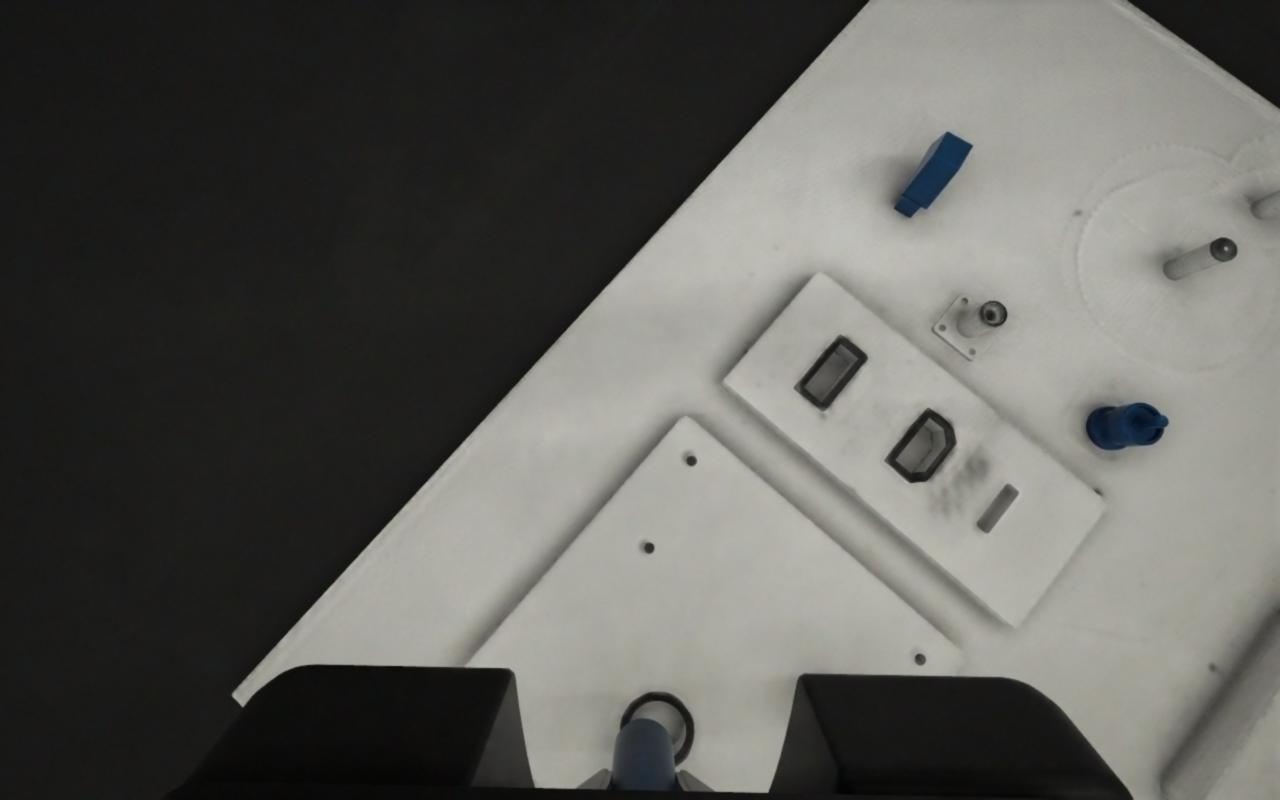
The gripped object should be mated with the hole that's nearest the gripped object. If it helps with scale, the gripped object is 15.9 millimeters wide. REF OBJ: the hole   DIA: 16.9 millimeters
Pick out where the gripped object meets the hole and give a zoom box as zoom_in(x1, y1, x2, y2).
zoom_in(580, 660, 720, 800)
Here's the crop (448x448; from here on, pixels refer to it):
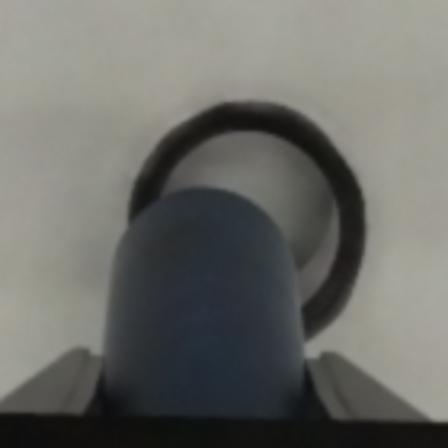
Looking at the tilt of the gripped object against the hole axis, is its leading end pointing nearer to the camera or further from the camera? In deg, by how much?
nearer, 1.1°
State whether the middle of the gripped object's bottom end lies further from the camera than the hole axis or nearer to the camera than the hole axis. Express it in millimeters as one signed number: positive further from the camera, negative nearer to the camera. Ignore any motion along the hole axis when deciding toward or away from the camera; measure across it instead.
-1
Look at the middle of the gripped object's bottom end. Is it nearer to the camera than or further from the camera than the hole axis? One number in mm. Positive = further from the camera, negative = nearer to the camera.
-1
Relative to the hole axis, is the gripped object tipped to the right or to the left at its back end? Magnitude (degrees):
left, 0.5°
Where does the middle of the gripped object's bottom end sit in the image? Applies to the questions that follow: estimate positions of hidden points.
(203, 284)
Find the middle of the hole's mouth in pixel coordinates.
(247, 229)
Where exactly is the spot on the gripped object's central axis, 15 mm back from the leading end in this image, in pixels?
(203, 369)
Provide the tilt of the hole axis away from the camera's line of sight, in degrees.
20.1°
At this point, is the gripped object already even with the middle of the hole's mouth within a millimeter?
no
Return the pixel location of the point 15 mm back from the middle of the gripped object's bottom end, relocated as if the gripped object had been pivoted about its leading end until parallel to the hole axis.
(205, 365)
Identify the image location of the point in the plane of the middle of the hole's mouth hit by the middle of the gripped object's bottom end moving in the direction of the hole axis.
(201, 220)
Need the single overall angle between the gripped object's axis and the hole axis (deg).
1.2°
